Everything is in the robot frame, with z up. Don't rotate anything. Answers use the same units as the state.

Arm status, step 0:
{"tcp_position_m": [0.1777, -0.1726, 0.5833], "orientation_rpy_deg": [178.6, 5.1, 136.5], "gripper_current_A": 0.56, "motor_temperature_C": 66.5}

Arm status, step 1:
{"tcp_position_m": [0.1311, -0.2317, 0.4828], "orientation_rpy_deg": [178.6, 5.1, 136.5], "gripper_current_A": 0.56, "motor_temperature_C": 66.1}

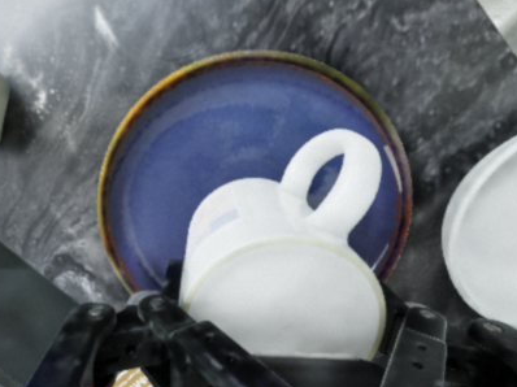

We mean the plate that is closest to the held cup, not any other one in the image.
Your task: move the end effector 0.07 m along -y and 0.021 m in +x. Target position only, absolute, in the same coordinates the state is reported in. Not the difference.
[0.1521, -0.3017, 0.4828]
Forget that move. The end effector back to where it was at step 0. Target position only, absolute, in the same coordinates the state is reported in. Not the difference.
[0.1777, -0.1726, 0.5833]
